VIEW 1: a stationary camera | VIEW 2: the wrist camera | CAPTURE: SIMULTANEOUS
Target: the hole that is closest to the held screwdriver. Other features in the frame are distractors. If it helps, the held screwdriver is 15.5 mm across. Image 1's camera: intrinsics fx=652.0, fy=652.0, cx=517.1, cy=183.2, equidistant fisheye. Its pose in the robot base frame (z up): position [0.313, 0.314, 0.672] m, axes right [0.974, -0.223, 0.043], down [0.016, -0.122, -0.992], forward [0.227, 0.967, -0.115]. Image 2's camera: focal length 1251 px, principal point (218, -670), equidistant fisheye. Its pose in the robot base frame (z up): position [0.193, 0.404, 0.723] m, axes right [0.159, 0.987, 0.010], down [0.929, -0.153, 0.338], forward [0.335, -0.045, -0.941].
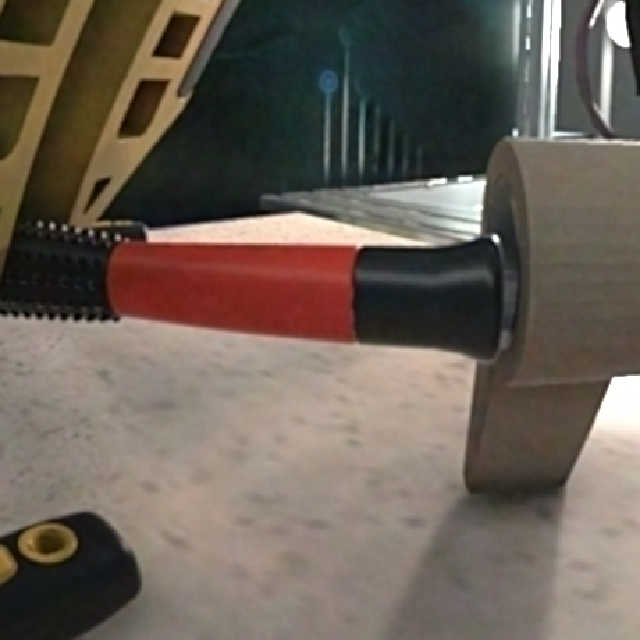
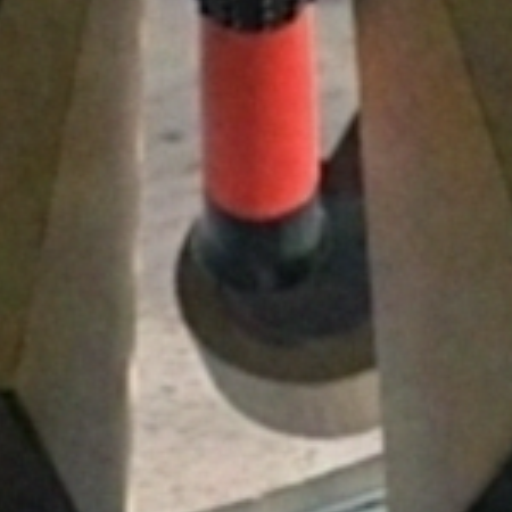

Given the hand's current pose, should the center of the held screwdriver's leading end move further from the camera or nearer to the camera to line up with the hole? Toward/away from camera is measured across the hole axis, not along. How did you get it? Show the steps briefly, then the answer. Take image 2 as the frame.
Image 2: leading end at (261, 244), hole at (312, 266)
Image 1: leading end at (501, 299), hole at (500, 261)
Let g be the gap along the axis, d the offset away from image 2's camera, and s the offset to the right in image 2
s ≈ -4.8 mm
In image 2 it looks 4.0 mm out along the axis: 0.46 g + 0.89 d + 0.03 s = 4.0
In image 1 it looks -0.1 mm out along the axis: 0.98 g + 0.01 d + 0.2 s = -0.1
Solving: g = 0.8 mm, d = 4.2 mm
Answer: nearer

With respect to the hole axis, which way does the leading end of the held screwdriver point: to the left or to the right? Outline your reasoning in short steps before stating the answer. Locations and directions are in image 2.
Leading end at (261, 244)
30 mm back along its center line: (257, 107)
If it were straight, that would be at (219, 108)
The difference has a component of 36.9 px to the right
At about 10.29 px/mm, that's 36.9 / 10.29 = 3.6 mm
Its tail end leans asin(3.6 / 30) = 7° that way, so its leading end points to the left
Answer: left

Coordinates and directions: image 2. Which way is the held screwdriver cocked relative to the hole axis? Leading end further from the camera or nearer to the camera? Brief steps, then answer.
Leading end at (261, 244)
30 mm back along its center line: (257, 107)
If it were straight, that would be at (219, 108)
The difference has a component of 6.4 px nearer to the camera
At about 7.92 px/mm, that's 6.4 / 7.92 = 0.8 mm
Its tail end leans asin(0.8 / 30) = 2° that way, so its leading end points further from the camera
Answer: further

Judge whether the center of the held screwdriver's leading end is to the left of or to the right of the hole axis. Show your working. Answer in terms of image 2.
Leading end at (261, 244), hole at (312, 266)
Gap along the axis ≈ 0.8 mm
Pushed straight in, it lands at (262, 247)
Its miss has a component of 42.3 px to the left
Scale that way ≈ 8.86 px/mm
Offset = 42.3 / 8.86 = 4.8 mm
Answer: left

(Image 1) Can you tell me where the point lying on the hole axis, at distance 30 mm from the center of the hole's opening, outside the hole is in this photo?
(262, 260)

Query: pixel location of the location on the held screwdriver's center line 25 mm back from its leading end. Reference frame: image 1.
(295, 291)

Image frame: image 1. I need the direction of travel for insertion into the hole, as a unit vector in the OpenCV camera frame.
[0.97, 0.02, 0.23]

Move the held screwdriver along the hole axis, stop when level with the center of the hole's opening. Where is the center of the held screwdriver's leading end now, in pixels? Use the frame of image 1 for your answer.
(508, 299)

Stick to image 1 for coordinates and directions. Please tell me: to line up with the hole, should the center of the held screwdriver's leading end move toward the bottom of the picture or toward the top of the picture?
up

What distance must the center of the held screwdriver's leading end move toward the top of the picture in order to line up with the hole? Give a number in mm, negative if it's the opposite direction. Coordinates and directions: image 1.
4.7
